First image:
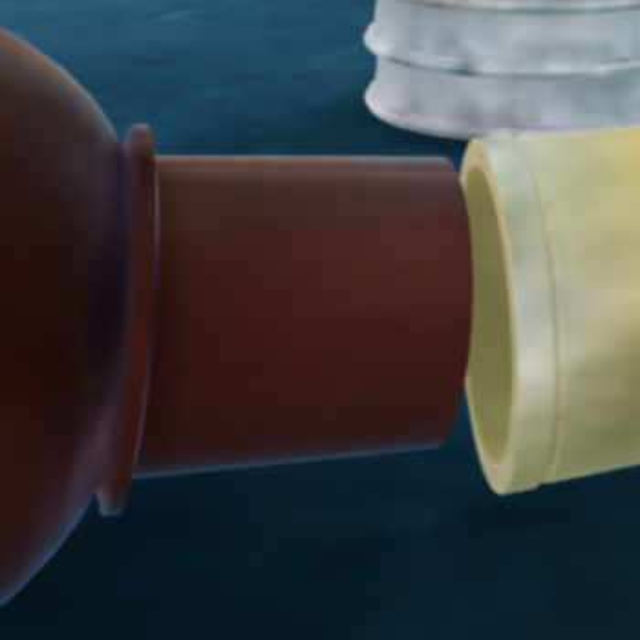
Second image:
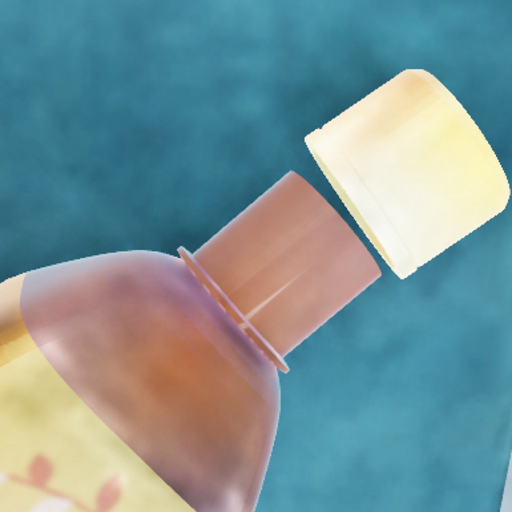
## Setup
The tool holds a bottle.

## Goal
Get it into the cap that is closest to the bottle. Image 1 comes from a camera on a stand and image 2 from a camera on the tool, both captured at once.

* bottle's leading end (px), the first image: (436, 299)
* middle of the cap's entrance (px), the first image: (483, 312)
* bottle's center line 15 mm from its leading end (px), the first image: (250, 309)
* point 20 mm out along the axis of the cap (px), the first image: (236, 348)
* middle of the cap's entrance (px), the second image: (352, 208)
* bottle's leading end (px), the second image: (335, 222)
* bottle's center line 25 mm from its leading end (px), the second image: (231, 313)
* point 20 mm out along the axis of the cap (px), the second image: (261, 270)
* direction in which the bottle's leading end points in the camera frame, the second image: [0.75, -0.66, -0.05]
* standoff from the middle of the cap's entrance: 4.0 mm
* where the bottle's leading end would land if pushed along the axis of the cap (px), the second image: (354, 210)
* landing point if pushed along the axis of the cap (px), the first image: (483, 292)
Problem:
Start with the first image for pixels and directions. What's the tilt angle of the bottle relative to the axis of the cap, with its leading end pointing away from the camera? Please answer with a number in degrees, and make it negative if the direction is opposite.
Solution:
7
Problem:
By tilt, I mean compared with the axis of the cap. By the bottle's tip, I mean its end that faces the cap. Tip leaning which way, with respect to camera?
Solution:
Away from the camera.
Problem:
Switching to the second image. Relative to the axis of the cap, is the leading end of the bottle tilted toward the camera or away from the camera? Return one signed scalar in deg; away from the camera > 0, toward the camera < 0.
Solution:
5
